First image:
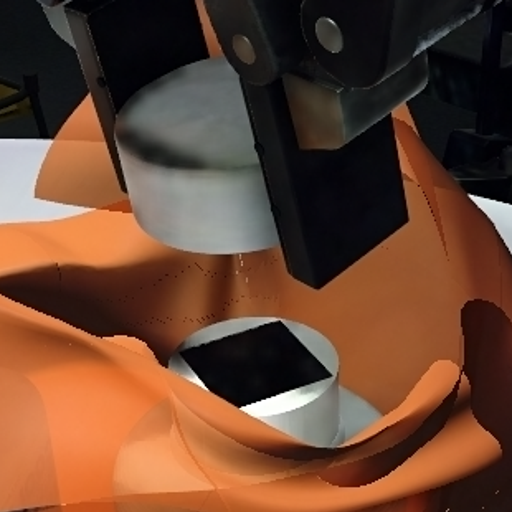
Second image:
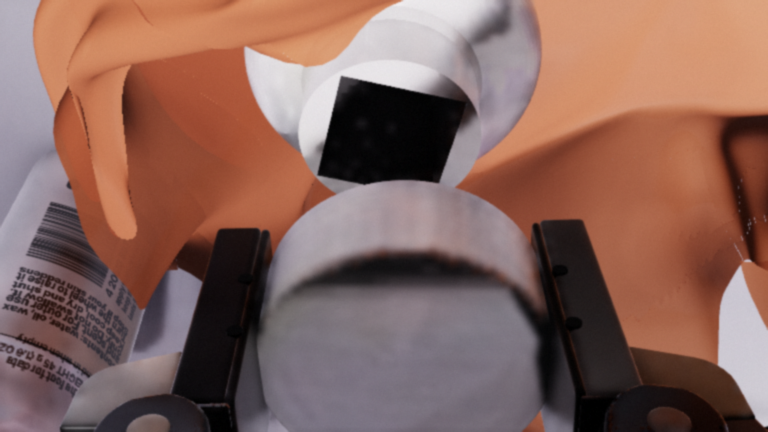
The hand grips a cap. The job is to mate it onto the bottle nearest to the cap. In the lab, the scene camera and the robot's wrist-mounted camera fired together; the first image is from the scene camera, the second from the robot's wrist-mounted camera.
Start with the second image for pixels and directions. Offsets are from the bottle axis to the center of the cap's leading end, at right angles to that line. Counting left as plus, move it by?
2.8 mm

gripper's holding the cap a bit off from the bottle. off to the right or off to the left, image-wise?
to the right

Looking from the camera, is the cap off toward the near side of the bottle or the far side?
Far side

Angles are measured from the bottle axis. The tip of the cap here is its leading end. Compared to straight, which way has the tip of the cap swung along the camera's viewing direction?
Away from the camera

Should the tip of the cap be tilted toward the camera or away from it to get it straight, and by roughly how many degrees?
Toward the camera, 7.2°
